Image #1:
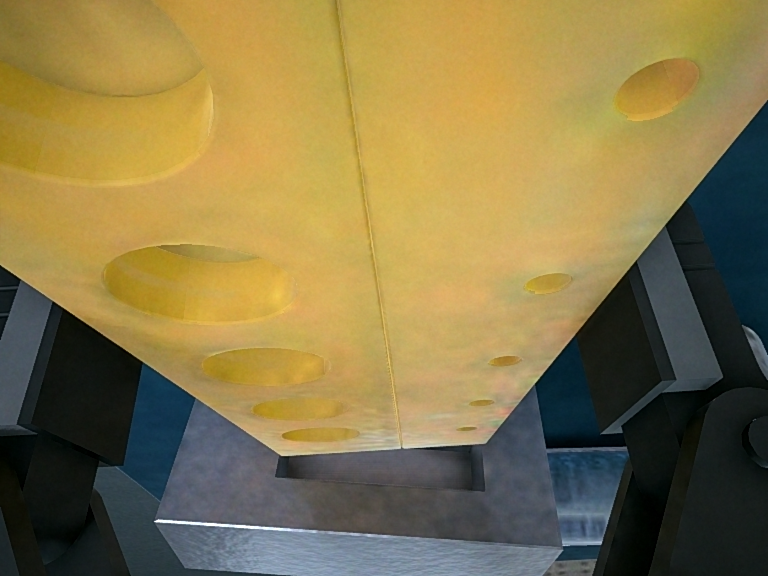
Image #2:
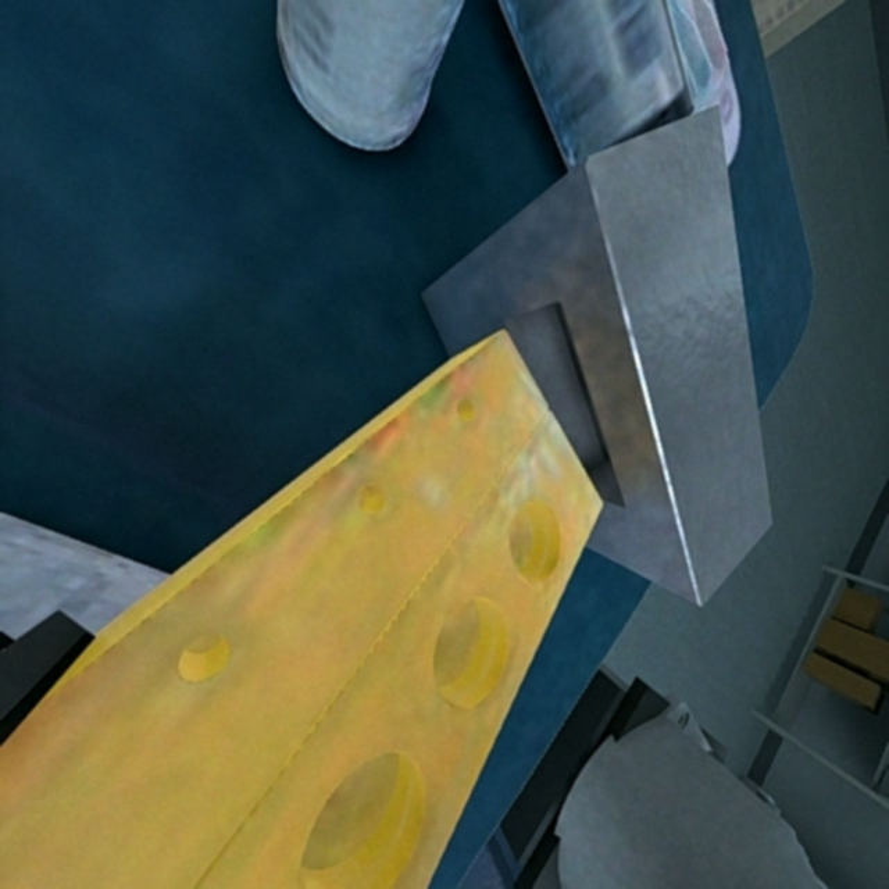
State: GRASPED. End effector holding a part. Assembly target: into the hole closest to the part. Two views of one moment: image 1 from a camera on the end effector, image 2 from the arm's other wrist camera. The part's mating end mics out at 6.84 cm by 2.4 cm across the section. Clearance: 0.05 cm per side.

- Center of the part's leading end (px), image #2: [529, 430]
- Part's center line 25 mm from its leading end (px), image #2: [492, 478]
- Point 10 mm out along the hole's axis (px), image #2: [543, 430]
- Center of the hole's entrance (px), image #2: [565, 414]
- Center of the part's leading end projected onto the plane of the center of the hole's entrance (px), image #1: [380, 428]
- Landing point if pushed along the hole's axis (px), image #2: [549, 416]
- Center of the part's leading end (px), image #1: [381, 414]
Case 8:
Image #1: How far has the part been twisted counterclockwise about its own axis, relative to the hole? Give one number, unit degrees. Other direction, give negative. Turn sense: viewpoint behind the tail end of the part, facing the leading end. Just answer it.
+6
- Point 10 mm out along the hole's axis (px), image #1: [383, 434]
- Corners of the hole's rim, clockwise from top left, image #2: [503, 320], [559, 300], [626, 508], [568, 488]
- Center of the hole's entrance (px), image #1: [382, 449]
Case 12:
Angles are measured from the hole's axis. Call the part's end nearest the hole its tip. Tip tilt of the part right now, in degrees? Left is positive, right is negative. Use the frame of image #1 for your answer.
-4°
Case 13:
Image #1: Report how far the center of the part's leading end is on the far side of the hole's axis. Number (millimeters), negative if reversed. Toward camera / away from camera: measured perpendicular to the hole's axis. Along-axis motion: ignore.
+7.9
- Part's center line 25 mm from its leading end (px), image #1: [377, 396]
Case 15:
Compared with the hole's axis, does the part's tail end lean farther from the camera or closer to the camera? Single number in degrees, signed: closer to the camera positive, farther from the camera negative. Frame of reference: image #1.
+19
